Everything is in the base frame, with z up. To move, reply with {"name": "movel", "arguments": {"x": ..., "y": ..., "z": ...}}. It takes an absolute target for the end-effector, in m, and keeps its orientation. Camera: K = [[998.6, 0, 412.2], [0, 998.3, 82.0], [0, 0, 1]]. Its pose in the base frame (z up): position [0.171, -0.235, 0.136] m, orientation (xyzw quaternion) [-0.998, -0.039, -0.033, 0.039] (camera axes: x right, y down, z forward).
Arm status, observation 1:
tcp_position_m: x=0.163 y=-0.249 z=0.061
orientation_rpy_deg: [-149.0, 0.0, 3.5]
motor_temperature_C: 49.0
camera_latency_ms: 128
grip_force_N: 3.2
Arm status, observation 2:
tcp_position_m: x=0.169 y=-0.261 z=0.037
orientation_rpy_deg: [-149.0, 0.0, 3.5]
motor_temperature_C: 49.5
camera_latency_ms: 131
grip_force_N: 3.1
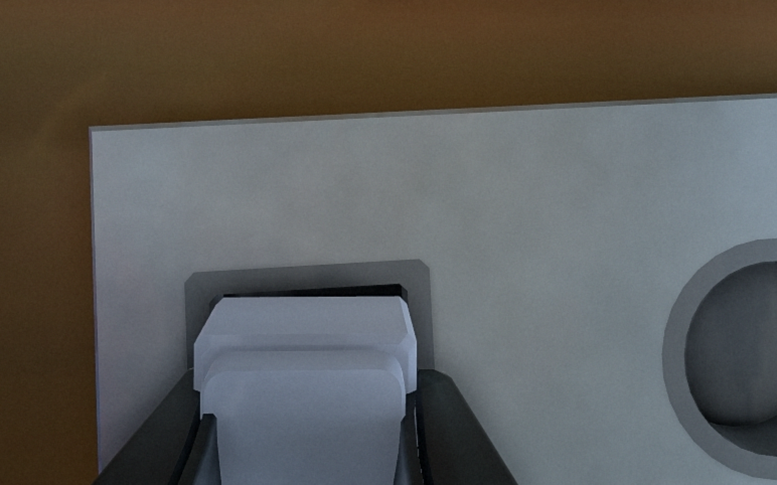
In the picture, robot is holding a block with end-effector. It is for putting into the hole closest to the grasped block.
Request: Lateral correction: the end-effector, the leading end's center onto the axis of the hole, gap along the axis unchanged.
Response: {"name": "movel", "arguments": {"x": 0.169, "y": -0.261, "z": 0.037}}

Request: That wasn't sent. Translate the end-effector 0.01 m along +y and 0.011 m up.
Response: {"name": "movel", "arguments": {"x": 0.169, "y": -0.251, "z": 0.048}}
